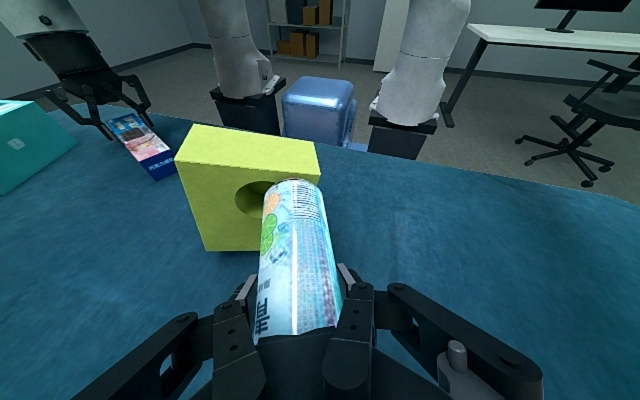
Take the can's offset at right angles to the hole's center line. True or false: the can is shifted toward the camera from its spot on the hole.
True
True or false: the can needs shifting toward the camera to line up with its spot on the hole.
False
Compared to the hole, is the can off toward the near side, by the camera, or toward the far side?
Toward the near side, 10.3 mm.
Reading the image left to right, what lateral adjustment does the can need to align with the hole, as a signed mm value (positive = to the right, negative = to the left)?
-27.6 mm
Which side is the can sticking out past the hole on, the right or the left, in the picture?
right
